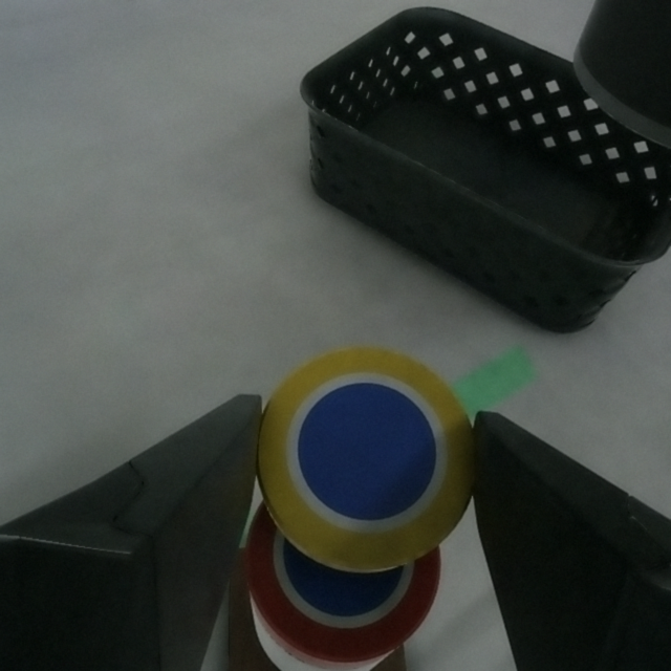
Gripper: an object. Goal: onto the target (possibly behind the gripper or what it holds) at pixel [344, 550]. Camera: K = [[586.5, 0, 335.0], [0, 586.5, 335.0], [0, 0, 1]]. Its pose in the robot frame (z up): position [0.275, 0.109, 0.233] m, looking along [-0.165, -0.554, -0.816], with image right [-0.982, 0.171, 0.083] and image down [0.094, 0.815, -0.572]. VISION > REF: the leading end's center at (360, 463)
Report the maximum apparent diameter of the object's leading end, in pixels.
205
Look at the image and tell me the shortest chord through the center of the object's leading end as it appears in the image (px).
199
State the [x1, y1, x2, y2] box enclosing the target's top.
[245, 458, 441, 662]
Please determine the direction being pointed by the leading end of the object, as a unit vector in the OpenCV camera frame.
[-0.05, 0.42, 0.91]
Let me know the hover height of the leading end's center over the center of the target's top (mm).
13.2
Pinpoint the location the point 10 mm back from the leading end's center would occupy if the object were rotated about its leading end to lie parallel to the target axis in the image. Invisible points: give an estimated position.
(367, 442)
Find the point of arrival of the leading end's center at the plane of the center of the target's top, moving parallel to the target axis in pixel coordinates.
(353, 487)
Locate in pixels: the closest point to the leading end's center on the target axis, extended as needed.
(351, 530)
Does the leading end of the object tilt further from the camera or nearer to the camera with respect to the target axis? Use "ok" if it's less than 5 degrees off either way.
Further
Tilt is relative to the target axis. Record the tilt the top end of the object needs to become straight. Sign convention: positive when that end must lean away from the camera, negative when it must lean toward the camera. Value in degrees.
10.6°
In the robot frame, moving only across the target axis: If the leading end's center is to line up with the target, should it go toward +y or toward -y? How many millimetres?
12.7 mm +y
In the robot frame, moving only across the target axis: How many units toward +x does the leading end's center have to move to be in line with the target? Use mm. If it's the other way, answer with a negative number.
4.4
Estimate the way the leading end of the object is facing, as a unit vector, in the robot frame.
[-0.07, -0.17, -0.98]
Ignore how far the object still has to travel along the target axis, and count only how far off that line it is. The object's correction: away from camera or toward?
Toward the camera.
